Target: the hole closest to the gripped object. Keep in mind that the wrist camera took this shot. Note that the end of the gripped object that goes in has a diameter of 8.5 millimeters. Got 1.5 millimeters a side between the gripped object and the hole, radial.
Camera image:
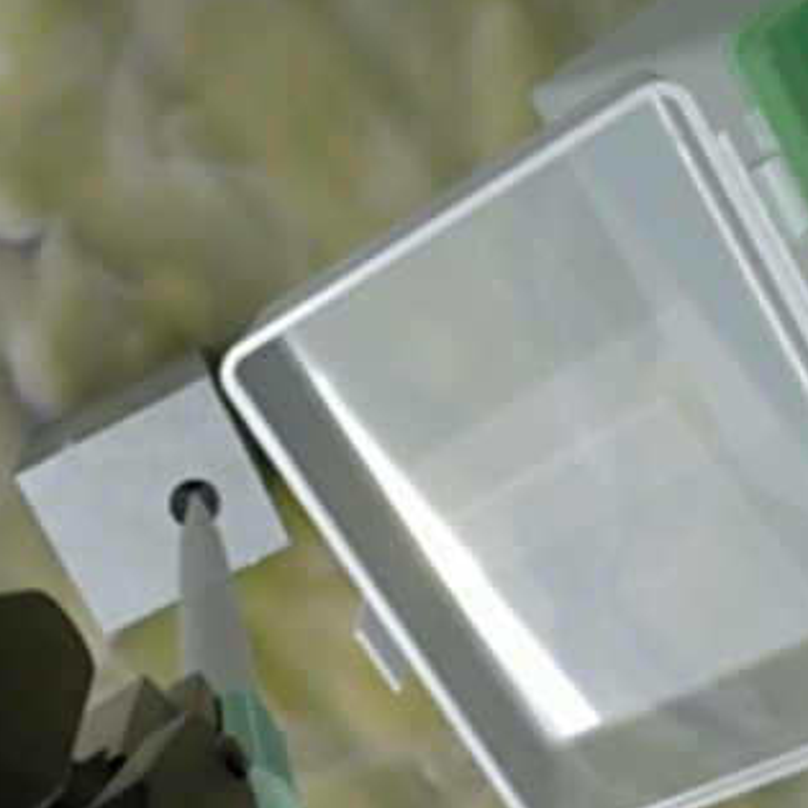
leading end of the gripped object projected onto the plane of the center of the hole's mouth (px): (194, 492)
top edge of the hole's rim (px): (195, 478)
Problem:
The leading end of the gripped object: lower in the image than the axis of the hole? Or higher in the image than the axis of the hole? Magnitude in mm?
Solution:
higher, 2.7 mm
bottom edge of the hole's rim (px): (194, 529)
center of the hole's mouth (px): (194, 504)
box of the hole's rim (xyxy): [168, 478, 221, 529]
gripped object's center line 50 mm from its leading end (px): (203, 563)
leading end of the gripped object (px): (195, 498)
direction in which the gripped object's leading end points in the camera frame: [0.01, -0.32, 0.95]
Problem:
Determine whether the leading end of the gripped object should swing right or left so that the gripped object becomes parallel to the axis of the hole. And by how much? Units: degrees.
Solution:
left, 1°
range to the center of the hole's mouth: 29.6 cm
